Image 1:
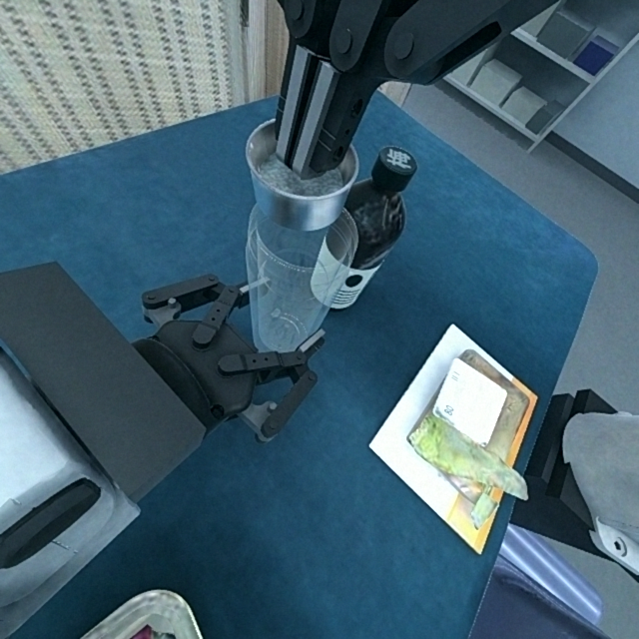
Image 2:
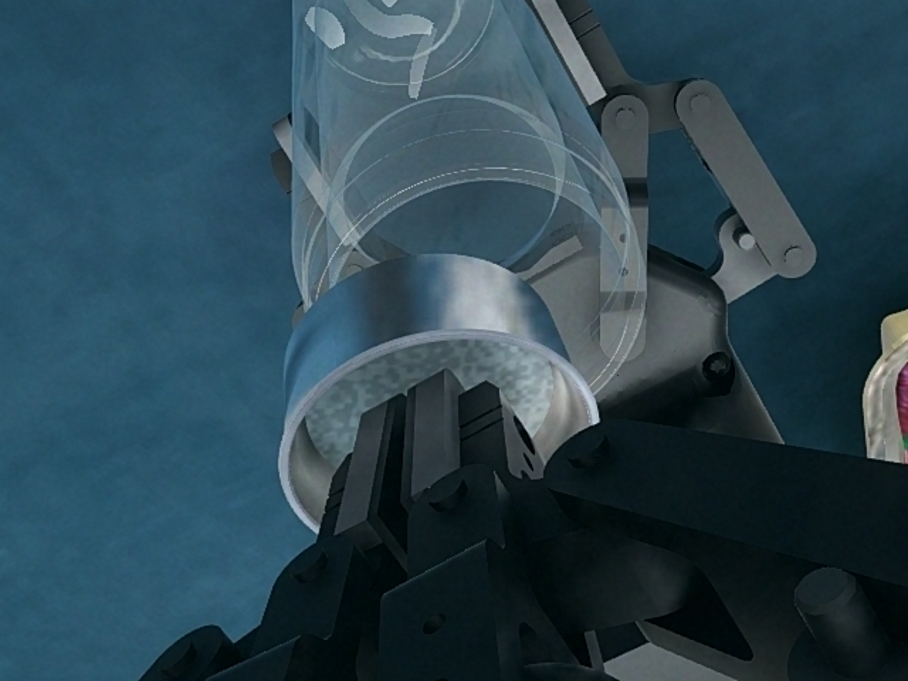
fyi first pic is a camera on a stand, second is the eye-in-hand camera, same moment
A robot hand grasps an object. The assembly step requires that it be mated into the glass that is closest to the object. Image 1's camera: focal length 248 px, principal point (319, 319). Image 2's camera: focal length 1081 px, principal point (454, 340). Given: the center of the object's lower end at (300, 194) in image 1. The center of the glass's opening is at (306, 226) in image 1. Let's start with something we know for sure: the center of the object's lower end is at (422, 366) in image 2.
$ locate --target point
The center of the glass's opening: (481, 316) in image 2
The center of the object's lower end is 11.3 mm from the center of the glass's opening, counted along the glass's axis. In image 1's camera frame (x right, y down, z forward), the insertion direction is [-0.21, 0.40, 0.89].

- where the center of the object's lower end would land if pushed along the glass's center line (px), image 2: (416, 328)
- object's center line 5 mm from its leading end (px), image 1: (301, 186)
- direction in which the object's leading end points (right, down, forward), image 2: [-0.17, -0.64, 0.75]
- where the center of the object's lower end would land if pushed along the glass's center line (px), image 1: (297, 211)

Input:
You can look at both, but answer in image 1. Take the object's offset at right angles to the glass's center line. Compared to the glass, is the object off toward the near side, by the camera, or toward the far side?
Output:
Toward the far side, 10.0 mm.

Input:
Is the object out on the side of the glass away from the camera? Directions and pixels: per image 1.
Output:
Yes

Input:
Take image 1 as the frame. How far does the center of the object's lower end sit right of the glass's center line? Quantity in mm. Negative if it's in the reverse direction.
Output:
-6.3
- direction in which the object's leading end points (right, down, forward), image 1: [-0.15, 0.34, 0.93]

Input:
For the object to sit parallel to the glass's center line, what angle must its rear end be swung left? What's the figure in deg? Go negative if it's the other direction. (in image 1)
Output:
-3

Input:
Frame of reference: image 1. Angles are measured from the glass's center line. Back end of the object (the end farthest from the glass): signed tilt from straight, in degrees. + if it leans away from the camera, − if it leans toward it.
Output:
-5°

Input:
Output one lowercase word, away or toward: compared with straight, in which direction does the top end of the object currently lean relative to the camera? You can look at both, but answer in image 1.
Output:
toward
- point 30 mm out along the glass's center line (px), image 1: (317, 177)
